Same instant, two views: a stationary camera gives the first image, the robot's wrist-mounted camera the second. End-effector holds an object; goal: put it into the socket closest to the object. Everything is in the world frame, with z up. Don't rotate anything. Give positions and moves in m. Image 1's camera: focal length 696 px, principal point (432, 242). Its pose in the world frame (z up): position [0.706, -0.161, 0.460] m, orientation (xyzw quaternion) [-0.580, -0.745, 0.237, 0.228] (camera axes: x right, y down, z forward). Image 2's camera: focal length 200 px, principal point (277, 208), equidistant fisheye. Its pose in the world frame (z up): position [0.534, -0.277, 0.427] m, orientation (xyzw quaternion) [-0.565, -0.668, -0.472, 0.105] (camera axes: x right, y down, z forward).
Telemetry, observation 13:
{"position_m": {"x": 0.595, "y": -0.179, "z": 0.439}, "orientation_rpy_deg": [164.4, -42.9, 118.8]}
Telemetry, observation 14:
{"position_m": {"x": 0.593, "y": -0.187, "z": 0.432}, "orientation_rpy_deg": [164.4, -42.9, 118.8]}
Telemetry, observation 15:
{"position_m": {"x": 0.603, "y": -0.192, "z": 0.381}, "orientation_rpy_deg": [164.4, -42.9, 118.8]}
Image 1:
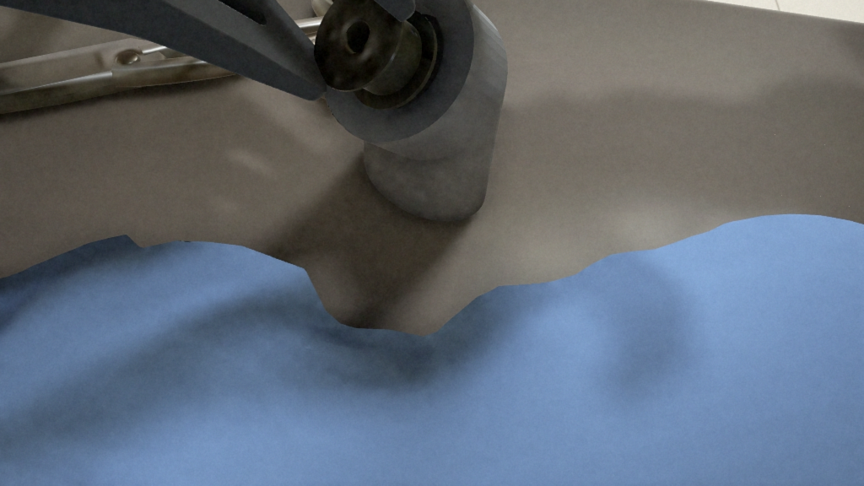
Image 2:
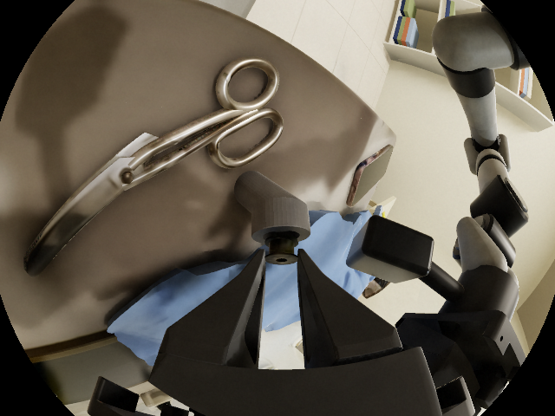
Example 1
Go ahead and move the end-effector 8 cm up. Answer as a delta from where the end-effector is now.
{"x": 0.000, "y": 0.000, "z": 0.080}
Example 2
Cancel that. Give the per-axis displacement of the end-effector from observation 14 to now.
{"x": 0.010, "y": -0.005, "z": -0.051}
